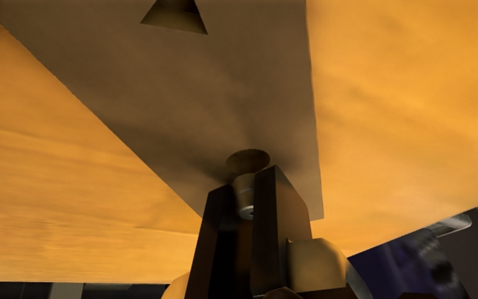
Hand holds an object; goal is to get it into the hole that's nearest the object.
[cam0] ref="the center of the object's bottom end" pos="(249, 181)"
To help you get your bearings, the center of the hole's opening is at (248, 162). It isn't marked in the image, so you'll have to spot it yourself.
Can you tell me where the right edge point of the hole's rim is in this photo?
(270, 158)
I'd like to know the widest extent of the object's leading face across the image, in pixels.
34
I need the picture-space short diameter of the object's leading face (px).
17
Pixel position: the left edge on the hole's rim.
(225, 165)
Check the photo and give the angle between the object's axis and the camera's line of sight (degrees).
60
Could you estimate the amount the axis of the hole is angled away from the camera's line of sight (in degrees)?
57
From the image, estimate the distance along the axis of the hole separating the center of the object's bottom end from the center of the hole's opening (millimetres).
4
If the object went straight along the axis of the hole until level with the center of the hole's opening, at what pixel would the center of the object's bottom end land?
(247, 170)
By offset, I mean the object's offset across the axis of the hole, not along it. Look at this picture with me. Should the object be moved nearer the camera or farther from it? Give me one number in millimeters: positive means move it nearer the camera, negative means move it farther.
+5 mm
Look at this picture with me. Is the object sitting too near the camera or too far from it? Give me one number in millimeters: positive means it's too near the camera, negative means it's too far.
-5 mm
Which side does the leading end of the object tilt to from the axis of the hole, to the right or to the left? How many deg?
1° right
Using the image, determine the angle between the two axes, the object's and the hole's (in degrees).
1
